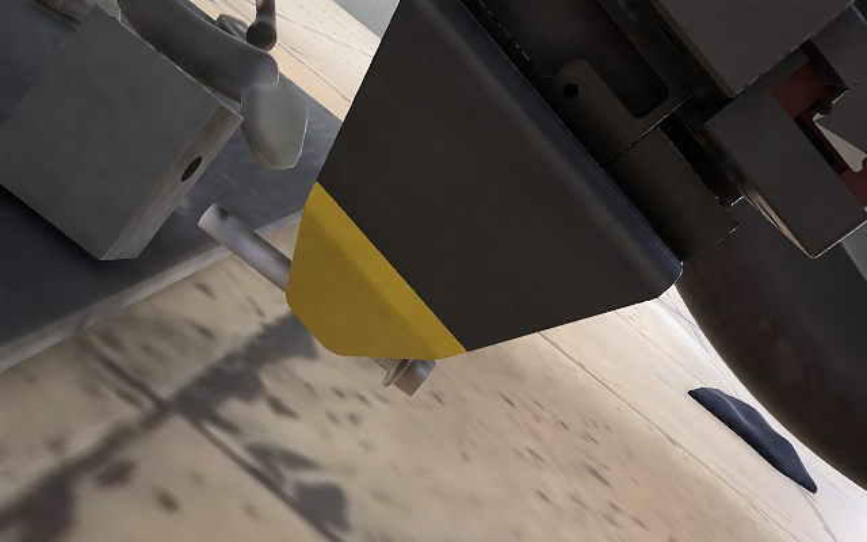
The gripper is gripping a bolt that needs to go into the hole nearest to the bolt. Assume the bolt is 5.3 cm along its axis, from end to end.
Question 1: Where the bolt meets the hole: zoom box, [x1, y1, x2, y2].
[130, 100, 350, 320]
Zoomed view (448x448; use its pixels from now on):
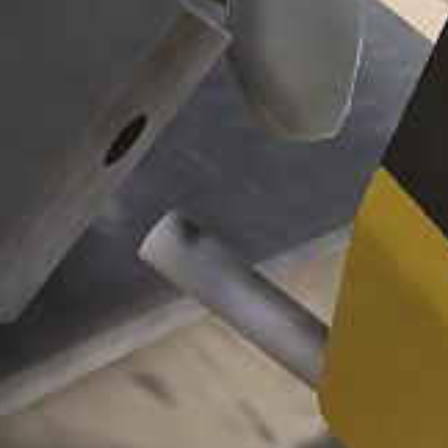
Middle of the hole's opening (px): [125, 140]
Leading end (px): [158, 232]
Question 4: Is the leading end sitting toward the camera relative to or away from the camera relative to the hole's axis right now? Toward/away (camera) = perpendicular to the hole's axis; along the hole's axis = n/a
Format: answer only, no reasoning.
Toward
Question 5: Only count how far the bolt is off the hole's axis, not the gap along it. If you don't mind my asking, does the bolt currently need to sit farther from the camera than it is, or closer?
farther
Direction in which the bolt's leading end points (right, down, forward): [-0.79, -0.61, -0.04]
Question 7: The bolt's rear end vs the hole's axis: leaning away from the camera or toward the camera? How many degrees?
Away, 1 degree
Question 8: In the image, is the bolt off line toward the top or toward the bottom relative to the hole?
Toward the bottom
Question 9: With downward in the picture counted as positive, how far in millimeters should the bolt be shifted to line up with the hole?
-5.0 mm
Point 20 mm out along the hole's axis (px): [286, 266]
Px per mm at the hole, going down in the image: 10.2
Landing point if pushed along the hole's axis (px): [79, 171]
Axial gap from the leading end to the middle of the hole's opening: 9.4 mm
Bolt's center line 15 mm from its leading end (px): [283, 329]
